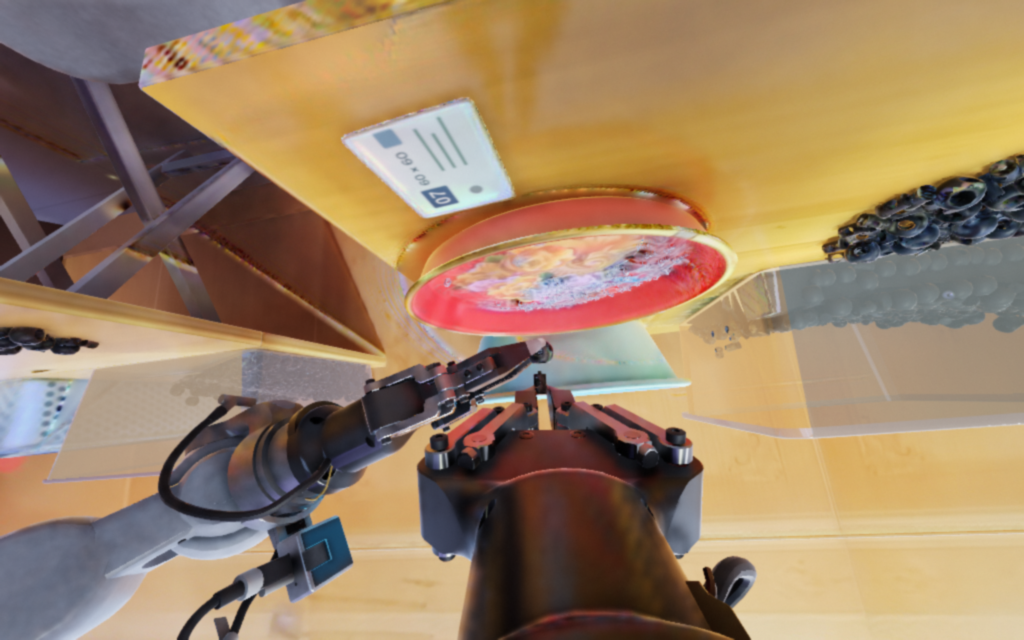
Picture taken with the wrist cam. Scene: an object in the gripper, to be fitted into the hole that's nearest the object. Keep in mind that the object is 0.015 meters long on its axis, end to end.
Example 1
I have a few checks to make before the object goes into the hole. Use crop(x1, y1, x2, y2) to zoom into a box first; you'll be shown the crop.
crop(500, 330, 600, 430)
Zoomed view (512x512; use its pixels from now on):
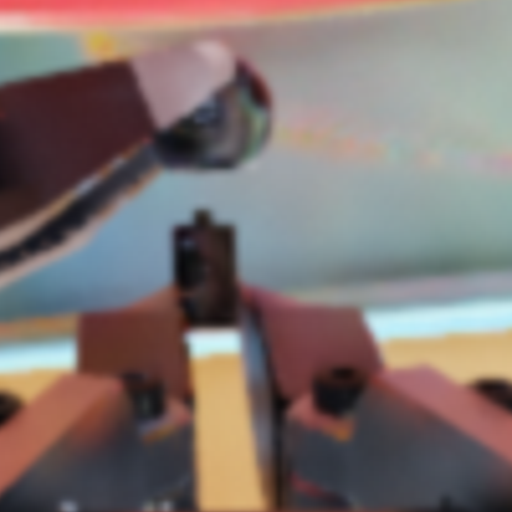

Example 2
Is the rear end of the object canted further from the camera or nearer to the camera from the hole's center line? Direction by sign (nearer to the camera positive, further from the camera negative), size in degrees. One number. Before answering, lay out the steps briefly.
If it were straight, the object would be seen about 85° from end-on
It's seen about 82° from end-on
Its rear end leans 85 - 82 = 3° nearer to the camera, so its leading end points further from the camera
So: 3

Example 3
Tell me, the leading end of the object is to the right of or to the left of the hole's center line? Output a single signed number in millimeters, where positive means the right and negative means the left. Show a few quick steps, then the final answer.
Leading end at (202, 211), hole at (212, 167)
Gap along the axis ≈ 6.2 mm
Pushed straight in, it lands at (197, 163)
Its miss has a component of 14.9 px to the left
Scale that way ≈ 7.61 px/mm
Offset = 14.9 / 7.61 = 2.0 mm
So: -2.0

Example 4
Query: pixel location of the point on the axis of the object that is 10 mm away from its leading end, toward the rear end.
(206, 289)

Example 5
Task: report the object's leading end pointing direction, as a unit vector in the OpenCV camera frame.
[-0.03, -0.96, 0.28]

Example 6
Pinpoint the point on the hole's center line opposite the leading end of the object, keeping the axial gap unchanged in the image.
(217, 213)

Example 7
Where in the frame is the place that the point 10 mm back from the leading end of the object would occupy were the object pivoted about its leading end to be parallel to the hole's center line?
(210, 289)

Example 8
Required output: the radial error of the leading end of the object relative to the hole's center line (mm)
7.1 mm

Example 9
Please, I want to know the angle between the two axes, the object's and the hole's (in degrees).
4°
